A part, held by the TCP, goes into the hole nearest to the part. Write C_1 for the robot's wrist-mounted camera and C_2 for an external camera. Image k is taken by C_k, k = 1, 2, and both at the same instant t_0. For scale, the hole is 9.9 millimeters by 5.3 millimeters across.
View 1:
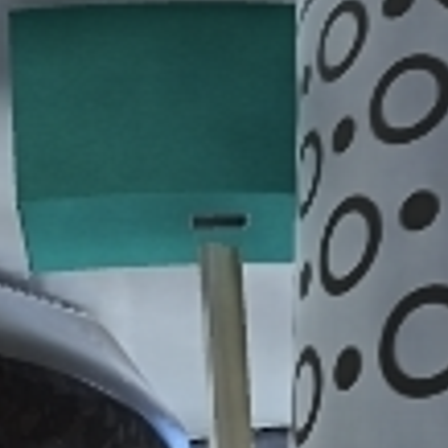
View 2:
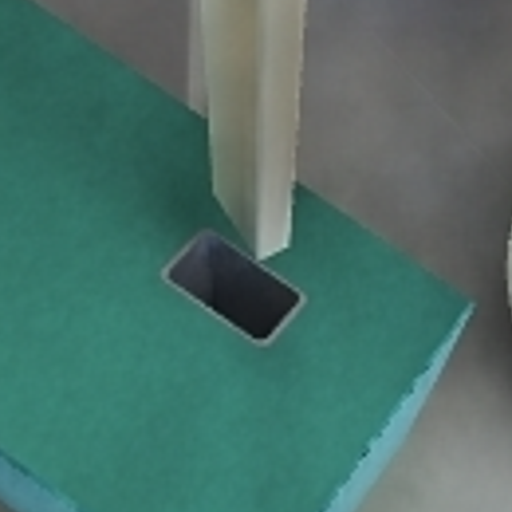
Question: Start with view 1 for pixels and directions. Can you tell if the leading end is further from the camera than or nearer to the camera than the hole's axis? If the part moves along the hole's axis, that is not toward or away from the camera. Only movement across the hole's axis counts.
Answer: nearer

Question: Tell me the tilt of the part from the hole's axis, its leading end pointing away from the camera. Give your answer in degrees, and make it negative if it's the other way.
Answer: 1

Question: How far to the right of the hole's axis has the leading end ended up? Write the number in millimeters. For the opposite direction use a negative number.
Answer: -0.4

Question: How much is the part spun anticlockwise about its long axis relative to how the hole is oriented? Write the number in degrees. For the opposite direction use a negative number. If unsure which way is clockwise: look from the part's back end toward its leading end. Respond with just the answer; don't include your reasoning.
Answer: -22

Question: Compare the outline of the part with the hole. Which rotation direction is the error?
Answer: Clockwise
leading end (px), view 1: (219, 248)
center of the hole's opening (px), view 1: (219, 221)
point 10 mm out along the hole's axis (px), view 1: (224, 269)
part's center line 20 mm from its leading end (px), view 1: (226, 349)
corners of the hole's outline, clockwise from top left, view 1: (192, 216), (248, 215), (244, 227), (190, 228)
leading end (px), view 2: (250, 217)
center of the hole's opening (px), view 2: (234, 286)
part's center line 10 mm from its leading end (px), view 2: (251, 145)
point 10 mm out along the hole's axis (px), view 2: (233, 231)
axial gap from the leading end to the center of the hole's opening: 6.9 mm
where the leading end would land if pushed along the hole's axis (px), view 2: (250, 255)
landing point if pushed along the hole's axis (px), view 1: (216, 214)
